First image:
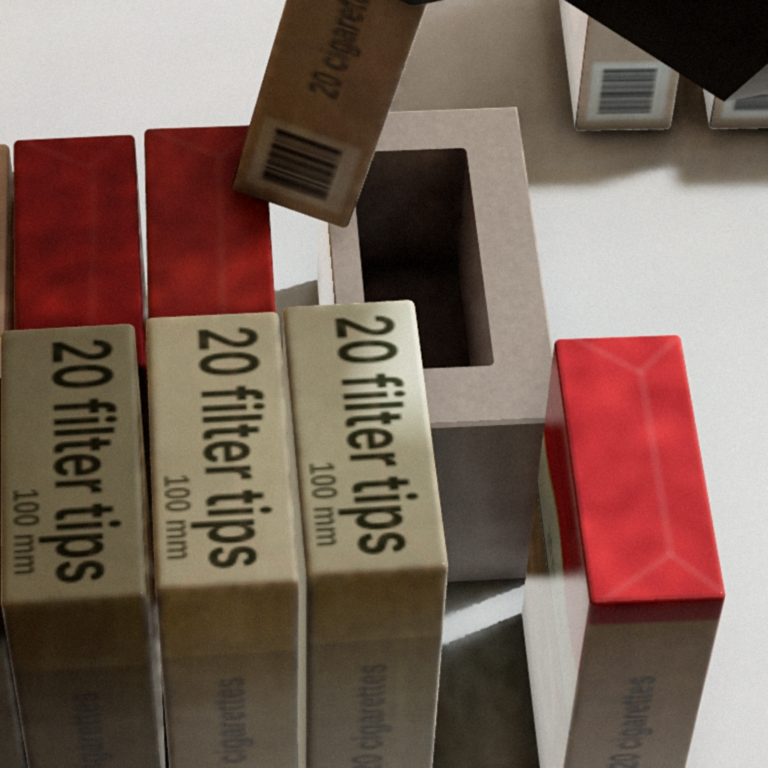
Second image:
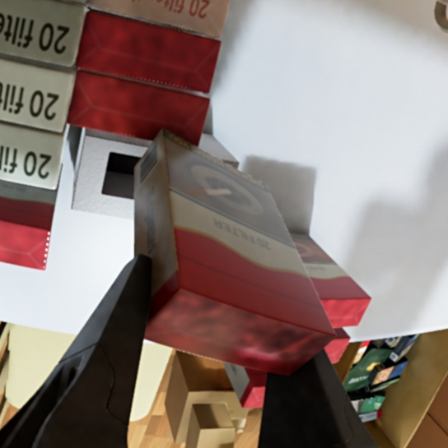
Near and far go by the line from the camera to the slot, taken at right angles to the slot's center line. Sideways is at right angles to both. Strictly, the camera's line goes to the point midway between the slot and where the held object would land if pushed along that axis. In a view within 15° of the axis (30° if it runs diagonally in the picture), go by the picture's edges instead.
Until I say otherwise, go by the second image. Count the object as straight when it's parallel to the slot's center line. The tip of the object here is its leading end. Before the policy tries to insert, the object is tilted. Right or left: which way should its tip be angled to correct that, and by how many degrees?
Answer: Left, 10 degrees
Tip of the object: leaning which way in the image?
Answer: Right
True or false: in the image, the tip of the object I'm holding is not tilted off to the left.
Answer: True
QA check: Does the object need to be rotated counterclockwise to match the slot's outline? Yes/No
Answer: Yes
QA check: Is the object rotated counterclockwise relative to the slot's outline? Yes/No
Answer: No
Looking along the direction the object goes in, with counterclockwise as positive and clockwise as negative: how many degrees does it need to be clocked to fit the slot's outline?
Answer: 18°
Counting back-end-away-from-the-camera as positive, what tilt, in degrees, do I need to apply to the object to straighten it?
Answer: -7 degrees
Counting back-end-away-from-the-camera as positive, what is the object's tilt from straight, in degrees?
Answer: 7 degrees
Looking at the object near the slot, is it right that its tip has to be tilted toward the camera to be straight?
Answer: No
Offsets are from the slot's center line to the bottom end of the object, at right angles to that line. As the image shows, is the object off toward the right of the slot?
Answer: Yes
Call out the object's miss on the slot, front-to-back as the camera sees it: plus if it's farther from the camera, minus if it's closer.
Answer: -7.8 mm
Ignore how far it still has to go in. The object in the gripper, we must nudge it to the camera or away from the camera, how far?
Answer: Away from the camera, 7.8 mm.
